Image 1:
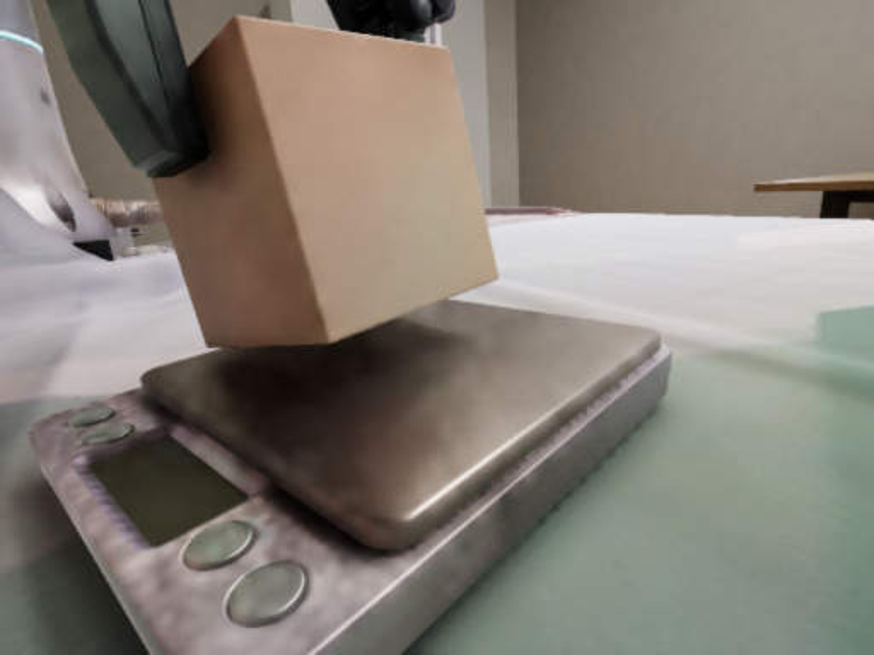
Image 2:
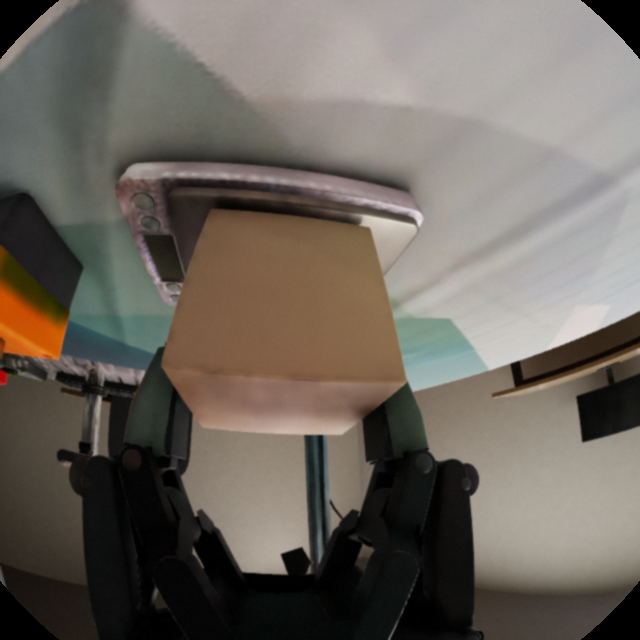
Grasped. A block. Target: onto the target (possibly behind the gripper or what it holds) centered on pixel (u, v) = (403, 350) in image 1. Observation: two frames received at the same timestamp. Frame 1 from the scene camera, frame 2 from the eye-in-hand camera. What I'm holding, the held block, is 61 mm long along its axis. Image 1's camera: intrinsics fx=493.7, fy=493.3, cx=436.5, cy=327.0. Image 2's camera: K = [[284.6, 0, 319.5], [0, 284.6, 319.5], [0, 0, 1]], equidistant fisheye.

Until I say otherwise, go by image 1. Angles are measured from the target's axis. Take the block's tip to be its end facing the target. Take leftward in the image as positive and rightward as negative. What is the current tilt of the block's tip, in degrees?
-8°
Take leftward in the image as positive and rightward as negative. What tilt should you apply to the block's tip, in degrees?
8°
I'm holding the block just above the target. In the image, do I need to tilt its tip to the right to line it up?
No
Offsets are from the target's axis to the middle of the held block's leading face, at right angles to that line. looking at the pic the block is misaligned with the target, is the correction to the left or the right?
to the right
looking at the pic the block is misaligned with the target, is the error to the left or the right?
to the left
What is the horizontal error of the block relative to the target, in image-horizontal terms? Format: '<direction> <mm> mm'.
left 12.2 mm
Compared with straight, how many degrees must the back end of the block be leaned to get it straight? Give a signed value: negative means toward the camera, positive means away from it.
-7°
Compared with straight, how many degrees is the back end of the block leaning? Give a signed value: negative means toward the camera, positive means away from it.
+7°
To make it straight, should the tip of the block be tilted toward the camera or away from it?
The tip should be tilted 7° away from the camera.
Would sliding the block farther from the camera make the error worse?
Yes
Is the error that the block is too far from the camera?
Yes
